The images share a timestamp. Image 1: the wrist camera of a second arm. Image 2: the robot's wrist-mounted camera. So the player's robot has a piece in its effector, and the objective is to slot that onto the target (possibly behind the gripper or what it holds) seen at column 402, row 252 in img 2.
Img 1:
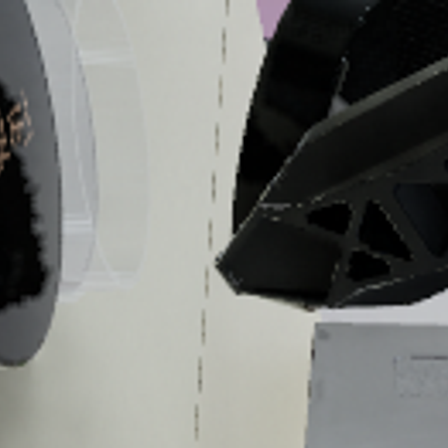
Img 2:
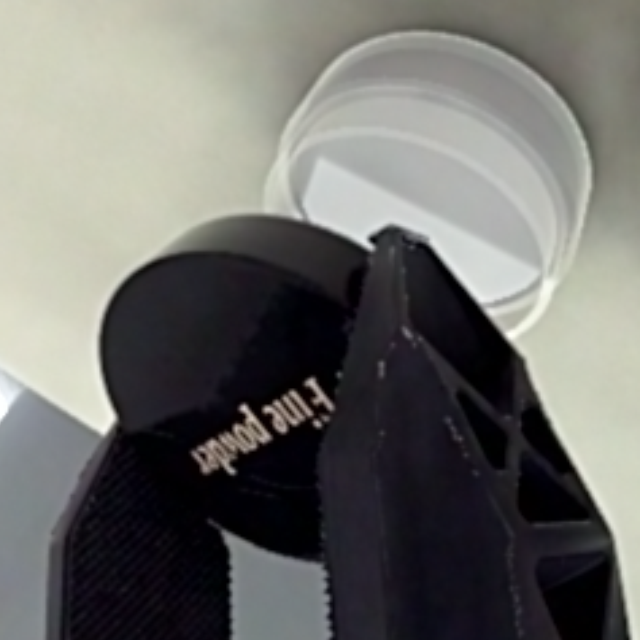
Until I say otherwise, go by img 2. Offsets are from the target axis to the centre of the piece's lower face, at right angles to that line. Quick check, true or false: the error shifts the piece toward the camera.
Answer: False

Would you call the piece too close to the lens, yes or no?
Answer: No

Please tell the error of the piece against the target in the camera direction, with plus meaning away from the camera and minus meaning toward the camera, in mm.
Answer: +3.5 mm

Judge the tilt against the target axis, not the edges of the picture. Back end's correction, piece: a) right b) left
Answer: a

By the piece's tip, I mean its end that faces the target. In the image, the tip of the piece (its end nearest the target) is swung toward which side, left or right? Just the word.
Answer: right

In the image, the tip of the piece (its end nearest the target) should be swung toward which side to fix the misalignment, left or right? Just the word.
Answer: left

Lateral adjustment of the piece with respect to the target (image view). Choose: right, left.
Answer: Right

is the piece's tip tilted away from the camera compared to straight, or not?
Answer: yes

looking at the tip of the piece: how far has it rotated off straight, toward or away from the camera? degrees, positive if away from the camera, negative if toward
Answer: +17°
